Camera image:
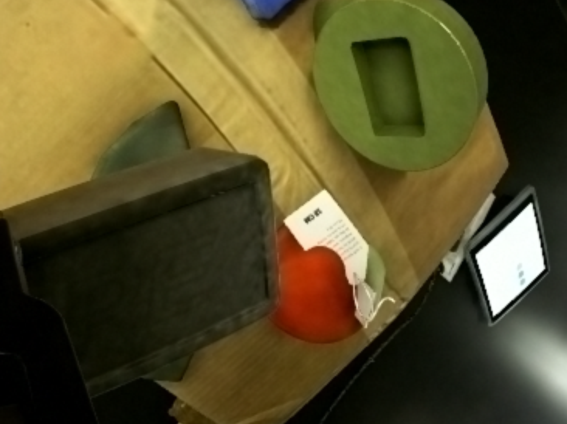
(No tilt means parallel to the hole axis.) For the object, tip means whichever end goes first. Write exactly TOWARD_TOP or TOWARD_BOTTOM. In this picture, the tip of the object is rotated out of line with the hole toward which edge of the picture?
TOWARD_BOTTOM

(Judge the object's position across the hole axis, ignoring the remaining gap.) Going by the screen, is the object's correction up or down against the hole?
The correction is down on the screen.

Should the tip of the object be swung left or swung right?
It should be swung left.

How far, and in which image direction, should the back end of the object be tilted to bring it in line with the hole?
16° to the right

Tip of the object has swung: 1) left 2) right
2

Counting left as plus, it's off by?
-1.3 mm

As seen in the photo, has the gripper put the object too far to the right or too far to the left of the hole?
It has put it too far to the right.
